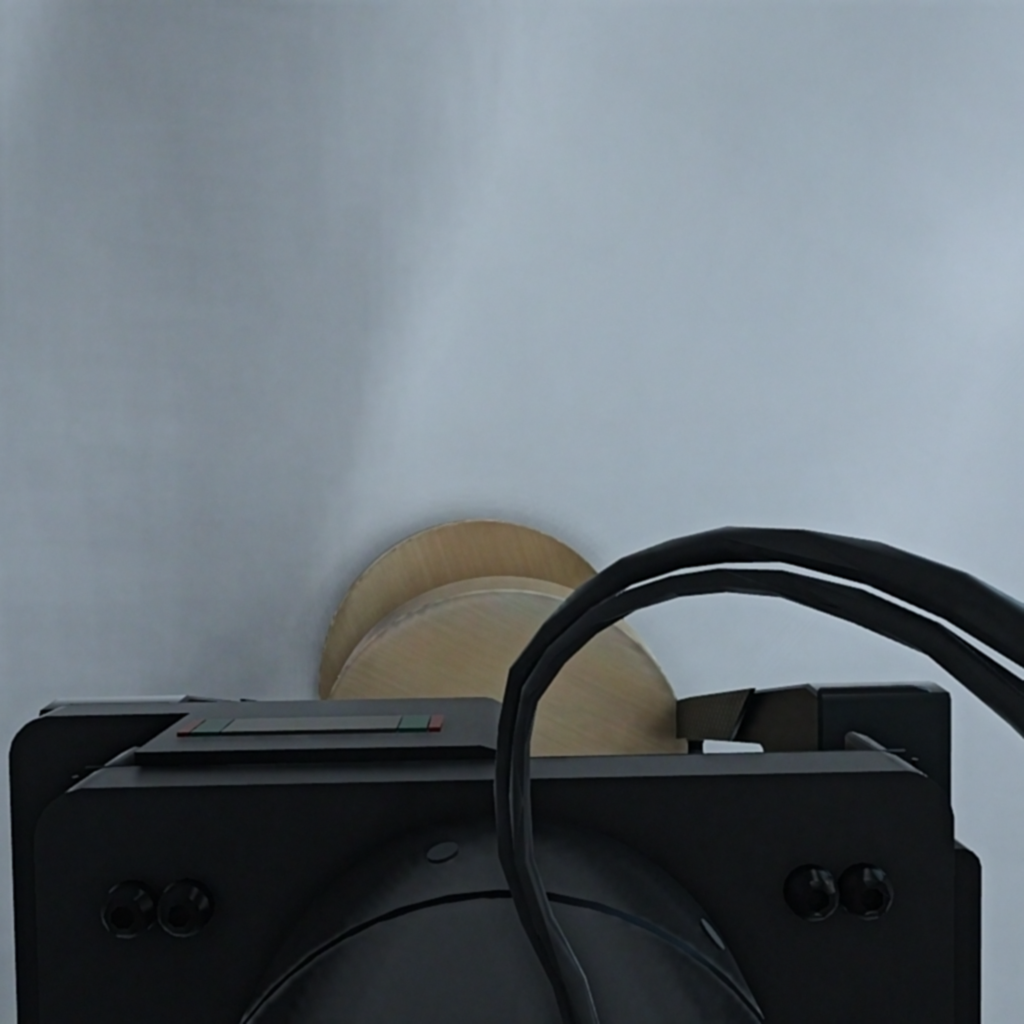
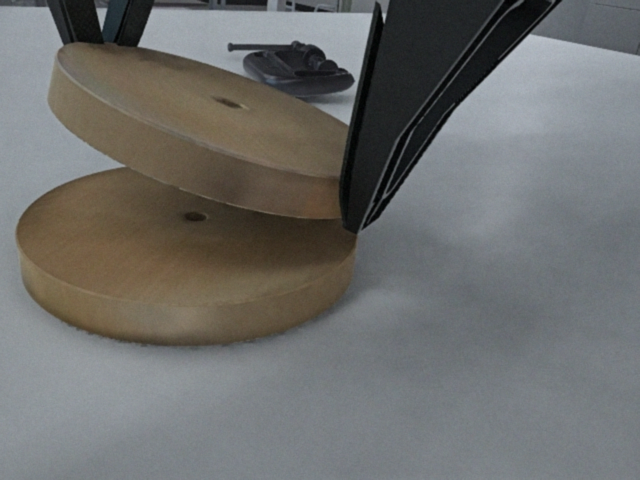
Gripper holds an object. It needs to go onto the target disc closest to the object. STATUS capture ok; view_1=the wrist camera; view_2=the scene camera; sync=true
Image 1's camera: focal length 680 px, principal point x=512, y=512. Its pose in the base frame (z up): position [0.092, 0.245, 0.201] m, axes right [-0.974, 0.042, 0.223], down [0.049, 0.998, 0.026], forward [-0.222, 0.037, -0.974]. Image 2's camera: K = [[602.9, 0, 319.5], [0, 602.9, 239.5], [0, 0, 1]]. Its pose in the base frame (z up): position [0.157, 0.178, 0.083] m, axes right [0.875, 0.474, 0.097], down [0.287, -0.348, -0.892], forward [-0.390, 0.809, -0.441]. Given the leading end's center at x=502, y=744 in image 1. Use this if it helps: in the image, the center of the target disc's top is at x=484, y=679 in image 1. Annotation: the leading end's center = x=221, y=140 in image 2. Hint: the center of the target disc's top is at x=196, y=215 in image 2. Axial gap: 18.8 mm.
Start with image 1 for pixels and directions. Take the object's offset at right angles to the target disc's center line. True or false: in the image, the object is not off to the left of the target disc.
True
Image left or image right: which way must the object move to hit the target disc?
Image left
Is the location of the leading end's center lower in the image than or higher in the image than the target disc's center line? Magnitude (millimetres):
lower, 11.8 mm
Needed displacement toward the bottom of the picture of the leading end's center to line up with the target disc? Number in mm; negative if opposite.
-11.8
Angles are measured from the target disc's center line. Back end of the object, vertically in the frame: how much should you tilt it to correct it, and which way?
10.0°, up
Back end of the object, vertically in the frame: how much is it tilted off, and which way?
10.0°, down
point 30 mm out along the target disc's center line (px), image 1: x=506, y=712
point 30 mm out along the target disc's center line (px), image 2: x=197, y=109
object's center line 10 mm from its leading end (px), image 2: x=232, y=107
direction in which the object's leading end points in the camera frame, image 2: [-0.35, 0.86, 0.37]
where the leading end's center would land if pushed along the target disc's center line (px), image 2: x=220, y=202
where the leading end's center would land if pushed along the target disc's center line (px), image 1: x=488, y=720
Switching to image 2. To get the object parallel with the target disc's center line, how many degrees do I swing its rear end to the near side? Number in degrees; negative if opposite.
0.5
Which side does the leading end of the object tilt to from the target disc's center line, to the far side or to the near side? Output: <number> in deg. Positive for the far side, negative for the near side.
-0.5
